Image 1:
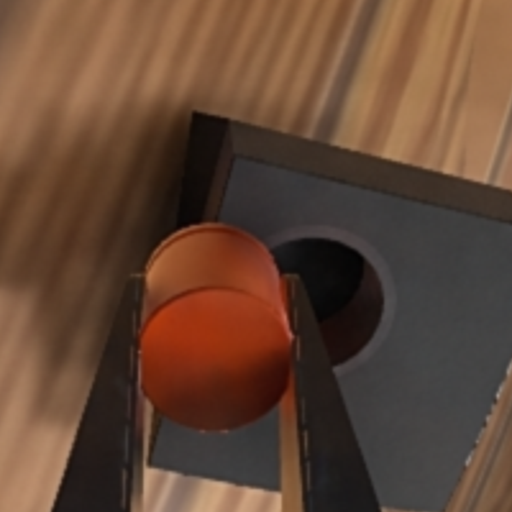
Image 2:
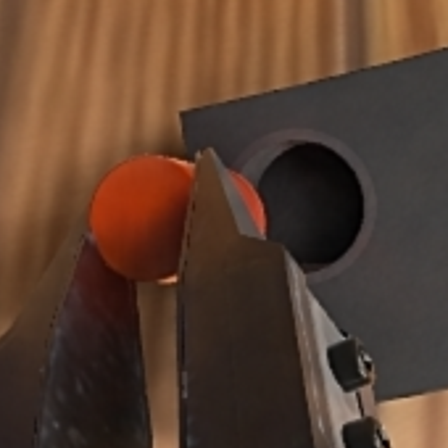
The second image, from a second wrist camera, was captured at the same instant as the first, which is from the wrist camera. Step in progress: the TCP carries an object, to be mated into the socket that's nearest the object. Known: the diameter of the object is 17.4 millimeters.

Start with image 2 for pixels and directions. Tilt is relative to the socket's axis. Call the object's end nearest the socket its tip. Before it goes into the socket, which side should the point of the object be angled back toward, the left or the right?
It should be angled back toward the left.
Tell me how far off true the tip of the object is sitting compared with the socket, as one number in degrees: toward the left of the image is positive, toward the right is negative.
-2°
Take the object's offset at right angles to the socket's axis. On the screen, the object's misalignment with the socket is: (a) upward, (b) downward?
(b) downward
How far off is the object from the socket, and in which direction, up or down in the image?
3 mm down
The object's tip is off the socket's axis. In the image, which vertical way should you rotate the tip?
Up
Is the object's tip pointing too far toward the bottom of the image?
Yes
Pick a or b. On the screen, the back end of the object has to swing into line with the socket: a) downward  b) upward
a
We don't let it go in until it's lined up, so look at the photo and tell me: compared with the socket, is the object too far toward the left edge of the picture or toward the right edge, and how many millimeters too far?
Toward the left edge, 13 mm
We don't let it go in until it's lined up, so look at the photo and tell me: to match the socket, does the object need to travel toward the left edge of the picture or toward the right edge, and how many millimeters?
Toward the right edge, 13 mm
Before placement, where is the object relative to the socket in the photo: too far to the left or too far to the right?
It's too far to the left.
